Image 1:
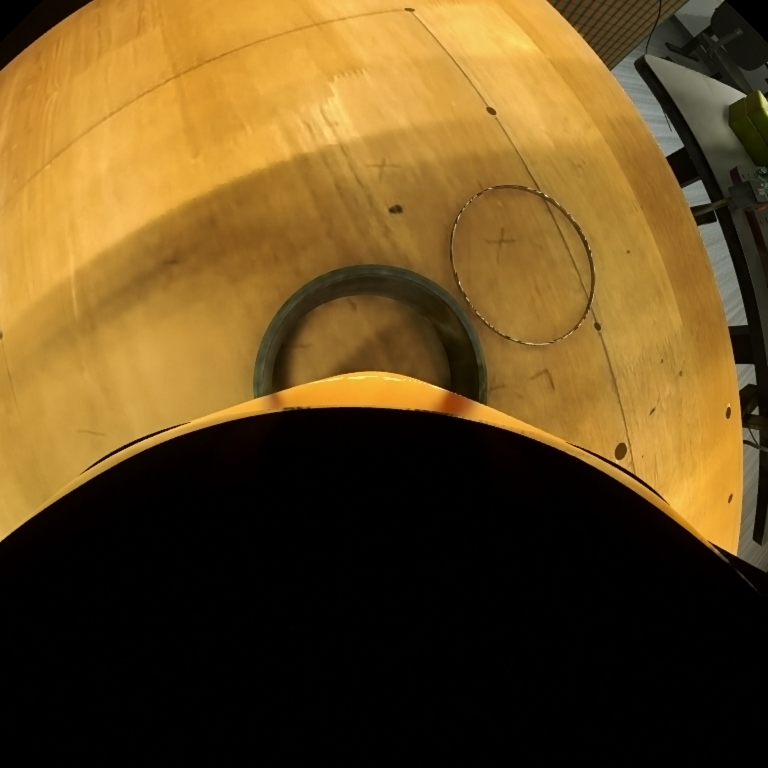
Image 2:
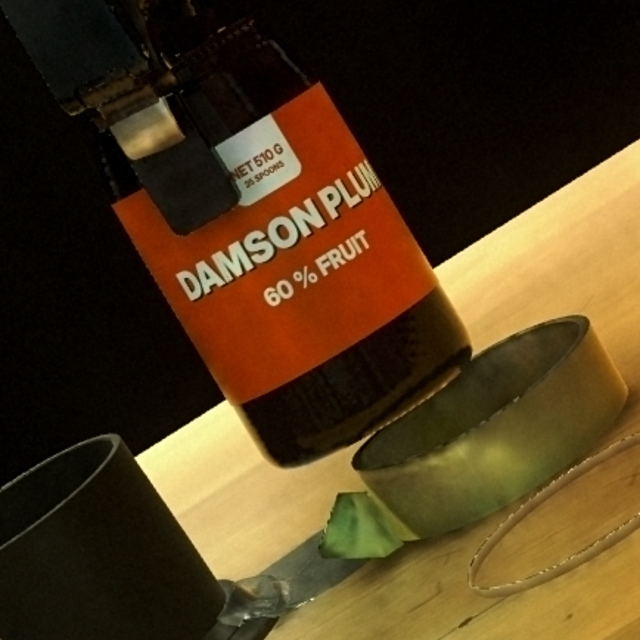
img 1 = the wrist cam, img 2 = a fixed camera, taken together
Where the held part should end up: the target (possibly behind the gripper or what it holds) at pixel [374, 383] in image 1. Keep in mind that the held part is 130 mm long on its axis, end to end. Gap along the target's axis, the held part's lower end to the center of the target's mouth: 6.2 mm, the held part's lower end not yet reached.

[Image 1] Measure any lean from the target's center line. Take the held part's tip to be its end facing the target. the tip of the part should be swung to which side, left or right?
left

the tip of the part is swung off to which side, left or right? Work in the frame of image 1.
right
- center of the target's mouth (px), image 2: (472,394)
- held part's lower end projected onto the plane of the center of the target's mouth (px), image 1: (370,475)
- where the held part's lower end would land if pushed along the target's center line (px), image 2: (390,433)

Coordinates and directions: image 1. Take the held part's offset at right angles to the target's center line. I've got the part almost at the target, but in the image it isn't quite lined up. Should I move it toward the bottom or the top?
top
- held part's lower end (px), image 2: (379,416)
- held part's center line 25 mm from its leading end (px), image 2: (336,344)

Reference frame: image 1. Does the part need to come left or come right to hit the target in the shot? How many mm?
Right, 1 mm
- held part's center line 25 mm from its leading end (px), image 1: (371,510)
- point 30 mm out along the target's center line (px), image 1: (385,388)
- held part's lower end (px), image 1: (372,480)
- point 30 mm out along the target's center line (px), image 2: (416,310)

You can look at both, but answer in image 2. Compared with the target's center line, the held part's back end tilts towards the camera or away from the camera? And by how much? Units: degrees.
5 degrees away
